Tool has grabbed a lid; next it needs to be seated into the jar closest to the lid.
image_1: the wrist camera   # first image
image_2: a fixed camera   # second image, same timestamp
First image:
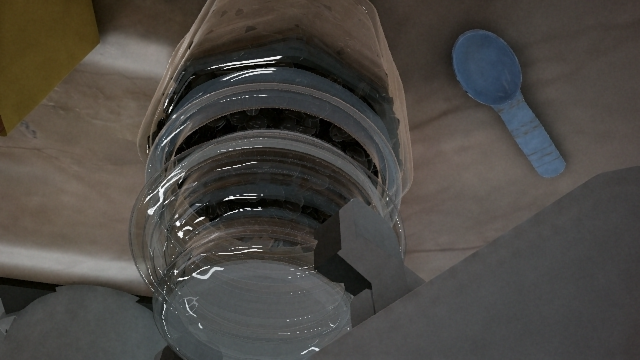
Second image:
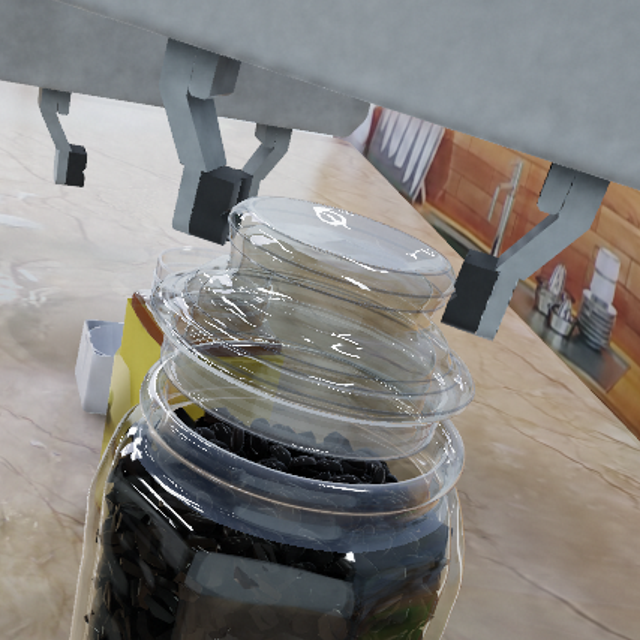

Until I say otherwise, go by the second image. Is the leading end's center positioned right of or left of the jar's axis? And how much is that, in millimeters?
Left, 3.9 mm
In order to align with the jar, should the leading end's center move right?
Yes
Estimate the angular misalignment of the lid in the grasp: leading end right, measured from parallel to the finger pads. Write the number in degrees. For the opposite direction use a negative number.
0
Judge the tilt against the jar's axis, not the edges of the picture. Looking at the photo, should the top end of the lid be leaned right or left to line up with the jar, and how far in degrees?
Left, 4°
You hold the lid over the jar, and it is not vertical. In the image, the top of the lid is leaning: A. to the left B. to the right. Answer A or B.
B
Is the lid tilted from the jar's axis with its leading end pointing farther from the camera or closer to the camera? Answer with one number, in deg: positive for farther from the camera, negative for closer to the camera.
-3
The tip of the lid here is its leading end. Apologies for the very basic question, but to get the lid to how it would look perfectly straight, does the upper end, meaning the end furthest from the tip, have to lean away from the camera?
No
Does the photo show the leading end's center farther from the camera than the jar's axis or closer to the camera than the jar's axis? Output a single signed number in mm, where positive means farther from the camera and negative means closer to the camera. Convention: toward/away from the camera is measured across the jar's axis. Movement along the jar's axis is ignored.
-2.1
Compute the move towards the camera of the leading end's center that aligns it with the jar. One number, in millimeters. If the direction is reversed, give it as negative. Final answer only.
-2.1
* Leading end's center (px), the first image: [273, 223]
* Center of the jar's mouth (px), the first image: [274, 207]
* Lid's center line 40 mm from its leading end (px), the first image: [262, 308]
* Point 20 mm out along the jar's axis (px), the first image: [271, 246]
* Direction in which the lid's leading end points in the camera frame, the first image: [-0.01, -0.56, 0.83]
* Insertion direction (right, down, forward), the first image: [-0.01, -0.62, 0.78]
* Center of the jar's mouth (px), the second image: [306, 406]
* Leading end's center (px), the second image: [296, 393]
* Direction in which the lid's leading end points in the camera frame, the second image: [-0.26, 0.84, 0.47]
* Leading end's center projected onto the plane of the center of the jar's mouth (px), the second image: [292, 406]
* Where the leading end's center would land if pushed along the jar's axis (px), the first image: [274, 215]
